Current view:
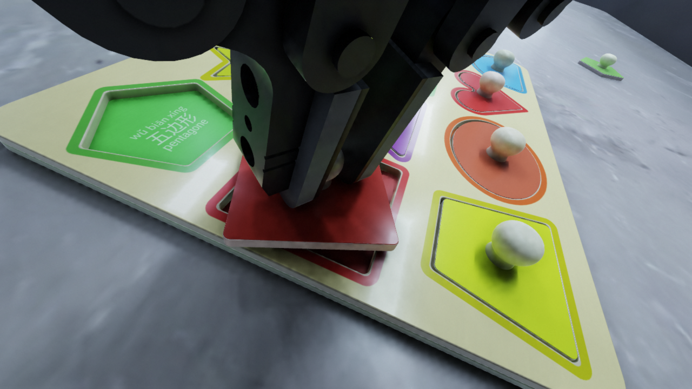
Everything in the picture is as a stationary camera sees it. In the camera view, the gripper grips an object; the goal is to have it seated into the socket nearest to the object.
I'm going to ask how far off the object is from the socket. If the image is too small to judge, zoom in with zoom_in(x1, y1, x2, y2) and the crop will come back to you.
zoom_in(180, 19, 550, 389)
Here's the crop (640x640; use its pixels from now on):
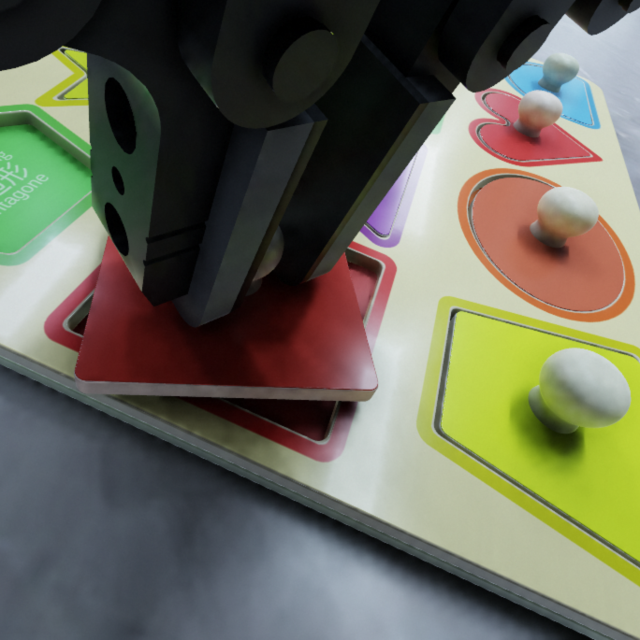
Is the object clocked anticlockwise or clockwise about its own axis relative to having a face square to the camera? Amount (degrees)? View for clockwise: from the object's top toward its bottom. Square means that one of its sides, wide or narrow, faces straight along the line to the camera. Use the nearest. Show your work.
Across its bottom, its midline runs from (101, 279) to (348, 299)
Square to the camera, that would run from (106, 266) to (350, 312)
So it's rolled about 8° anticlockwise
Answer: Anticlockwise, 8°
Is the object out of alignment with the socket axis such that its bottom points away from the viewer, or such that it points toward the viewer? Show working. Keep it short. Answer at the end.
If it were straight, the object would be seen about 42° from end-on
It's seen about 44° from end-on
Its top leans 44 - 42 = 2° away from the viewer, so its bottom points toward the viewer
Answer: Toward
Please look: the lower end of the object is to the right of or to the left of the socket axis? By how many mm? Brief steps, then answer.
Bottom at (232, 290), socket at (248, 290)
Gap along the axis ≈ 2.2 mm
Pushed straight in, it lands at (230, 298)
Its miss has a component of 15.4 px to the left
Scale that way ≈ 5.68 px/mm
Offset = 15.4 / 5.68 = 2.7 mm
Answer: Left, 2.7 mm
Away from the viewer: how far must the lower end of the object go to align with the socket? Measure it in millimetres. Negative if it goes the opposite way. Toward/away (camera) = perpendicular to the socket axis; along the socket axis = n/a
2.8
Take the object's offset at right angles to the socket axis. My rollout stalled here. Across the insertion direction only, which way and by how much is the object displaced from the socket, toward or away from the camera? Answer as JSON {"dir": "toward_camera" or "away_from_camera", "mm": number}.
{"dir": "toward_camera", "mm": 2.8}
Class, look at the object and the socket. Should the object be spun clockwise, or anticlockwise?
clockwise
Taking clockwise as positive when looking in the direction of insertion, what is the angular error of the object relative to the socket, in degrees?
-25°
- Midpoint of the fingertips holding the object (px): (240, 226)
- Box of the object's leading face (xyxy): [73, 201, 373, 402]
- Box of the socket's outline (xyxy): [61, 184, 385, 445]
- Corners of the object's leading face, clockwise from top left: (120, 201), (330, 225), (373, 402), (73, 394)
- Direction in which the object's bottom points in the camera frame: [-0.21, 0.66, 0.72]
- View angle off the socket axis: 42°
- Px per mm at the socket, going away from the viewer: 4.1
